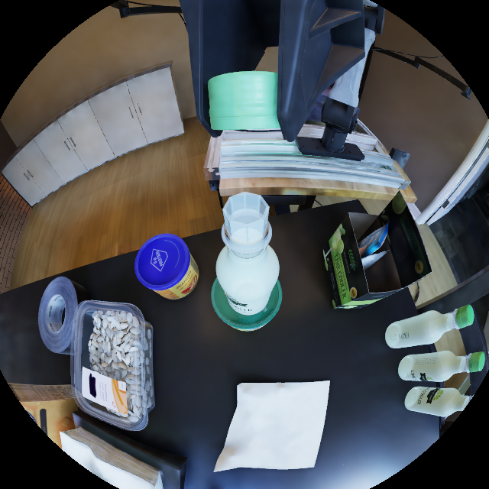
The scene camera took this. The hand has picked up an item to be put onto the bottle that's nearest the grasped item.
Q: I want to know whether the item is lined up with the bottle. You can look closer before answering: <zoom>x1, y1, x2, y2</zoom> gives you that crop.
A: <zoom>130, 40, 390, 300</zoom>
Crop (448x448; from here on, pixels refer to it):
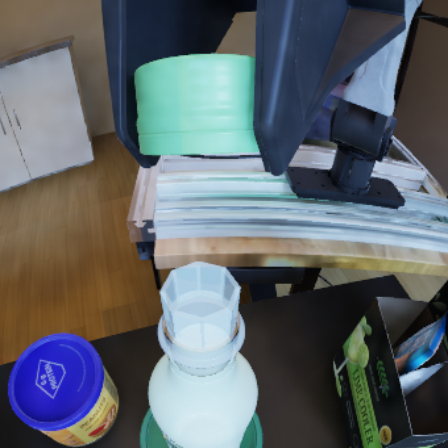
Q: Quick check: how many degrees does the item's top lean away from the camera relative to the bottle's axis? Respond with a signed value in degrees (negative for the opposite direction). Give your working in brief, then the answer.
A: If it were straight, the item would be seen about 65° from end-on
It's seen about 85° from end-on
Its top leans 85 - 65 = 20° away from the camera, so its leading end points toward the camera
Final answer: 20
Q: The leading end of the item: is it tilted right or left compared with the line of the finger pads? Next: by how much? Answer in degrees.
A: right, 1°
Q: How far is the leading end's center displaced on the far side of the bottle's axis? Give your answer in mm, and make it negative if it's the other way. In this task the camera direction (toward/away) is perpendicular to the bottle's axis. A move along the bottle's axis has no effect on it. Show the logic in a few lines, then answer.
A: Leading end at (208, 147), bottle at (200, 289)
Gap along the axis ≈ 36.6 mm
Pushed straight on, it lands at (208, 274)
Its miss has a component of 14.8 px away from the camera
Scale that way ≈ 2.85 px/mm
Offset = 14.8 / 2.85 = 5.2 mm
Final answer: 5.2
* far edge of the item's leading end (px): (208, 142)
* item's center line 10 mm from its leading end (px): (206, 97)
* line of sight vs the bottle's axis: 40°
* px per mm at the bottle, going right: 3.9
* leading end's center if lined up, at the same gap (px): (196, 158)
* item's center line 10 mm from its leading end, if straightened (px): (208, 99)
